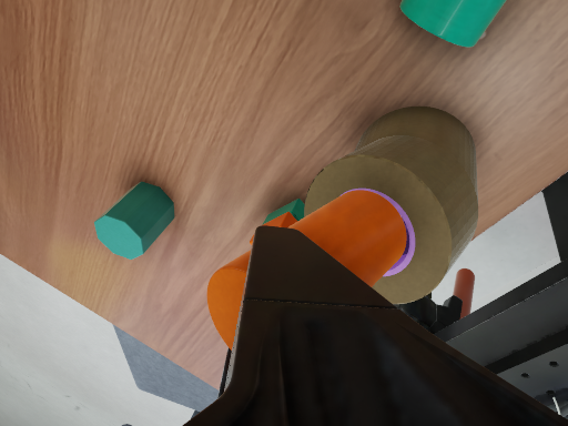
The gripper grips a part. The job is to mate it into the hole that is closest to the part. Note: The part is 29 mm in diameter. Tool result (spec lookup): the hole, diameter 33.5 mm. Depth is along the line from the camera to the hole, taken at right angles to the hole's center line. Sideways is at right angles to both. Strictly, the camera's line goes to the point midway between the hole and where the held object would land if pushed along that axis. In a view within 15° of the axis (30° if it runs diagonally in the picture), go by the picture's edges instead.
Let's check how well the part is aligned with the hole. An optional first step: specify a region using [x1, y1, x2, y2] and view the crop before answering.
[290, 90, 530, 330]
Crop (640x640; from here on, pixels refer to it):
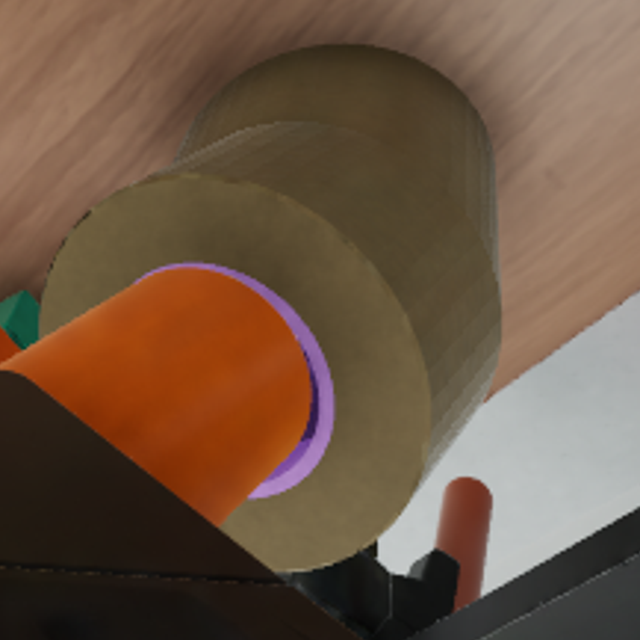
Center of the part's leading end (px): (205,373)
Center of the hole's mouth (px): (210,384)
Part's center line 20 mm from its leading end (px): (123,437)
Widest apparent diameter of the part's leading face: 230 px
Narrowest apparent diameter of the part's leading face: 183 px
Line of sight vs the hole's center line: 37°
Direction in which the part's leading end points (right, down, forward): [0.62, -0.34, 0.71]
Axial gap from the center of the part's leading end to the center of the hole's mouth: 19 mm
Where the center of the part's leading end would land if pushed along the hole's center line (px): (268,322)
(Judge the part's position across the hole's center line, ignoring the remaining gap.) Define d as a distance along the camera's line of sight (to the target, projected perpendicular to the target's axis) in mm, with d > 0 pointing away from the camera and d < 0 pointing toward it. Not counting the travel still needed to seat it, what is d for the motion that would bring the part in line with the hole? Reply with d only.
15
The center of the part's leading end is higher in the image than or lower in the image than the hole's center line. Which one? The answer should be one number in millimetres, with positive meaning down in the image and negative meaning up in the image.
-2
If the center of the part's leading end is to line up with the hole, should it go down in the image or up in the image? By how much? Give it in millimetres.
Down, 2 mm
